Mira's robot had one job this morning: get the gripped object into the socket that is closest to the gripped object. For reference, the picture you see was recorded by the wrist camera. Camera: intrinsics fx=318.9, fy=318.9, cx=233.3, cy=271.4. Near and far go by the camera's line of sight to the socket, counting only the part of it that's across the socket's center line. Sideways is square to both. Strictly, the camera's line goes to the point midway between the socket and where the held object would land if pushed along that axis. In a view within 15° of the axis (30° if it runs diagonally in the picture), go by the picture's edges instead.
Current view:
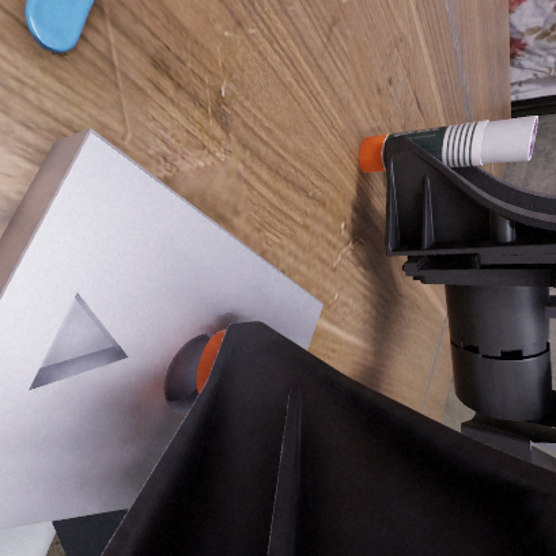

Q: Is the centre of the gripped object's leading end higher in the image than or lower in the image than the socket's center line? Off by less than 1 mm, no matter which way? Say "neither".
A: higher
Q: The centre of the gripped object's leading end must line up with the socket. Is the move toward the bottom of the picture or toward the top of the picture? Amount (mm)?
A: down, 5.7 mm
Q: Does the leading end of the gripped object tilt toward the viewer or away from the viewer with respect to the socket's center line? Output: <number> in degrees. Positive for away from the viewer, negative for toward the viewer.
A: -9
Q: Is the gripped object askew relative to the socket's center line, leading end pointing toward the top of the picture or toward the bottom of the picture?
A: down
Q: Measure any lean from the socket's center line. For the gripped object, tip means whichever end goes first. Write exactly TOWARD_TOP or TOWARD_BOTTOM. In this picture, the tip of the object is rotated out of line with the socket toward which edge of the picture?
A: TOWARD_BOTTOM
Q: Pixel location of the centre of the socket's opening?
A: [199, 373]
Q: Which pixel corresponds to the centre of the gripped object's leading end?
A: [219, 366]
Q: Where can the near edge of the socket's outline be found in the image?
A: [172, 359]
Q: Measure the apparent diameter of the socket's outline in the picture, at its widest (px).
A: 87 px
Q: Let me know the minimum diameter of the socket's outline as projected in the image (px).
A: 56 px
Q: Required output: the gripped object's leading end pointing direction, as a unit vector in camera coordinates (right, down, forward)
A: [-0.85, -0.07, 0.52]
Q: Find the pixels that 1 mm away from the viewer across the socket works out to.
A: 1.8
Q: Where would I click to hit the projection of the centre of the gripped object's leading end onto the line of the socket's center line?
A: [213, 381]
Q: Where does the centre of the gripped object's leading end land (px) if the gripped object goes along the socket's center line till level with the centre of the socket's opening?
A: [205, 359]
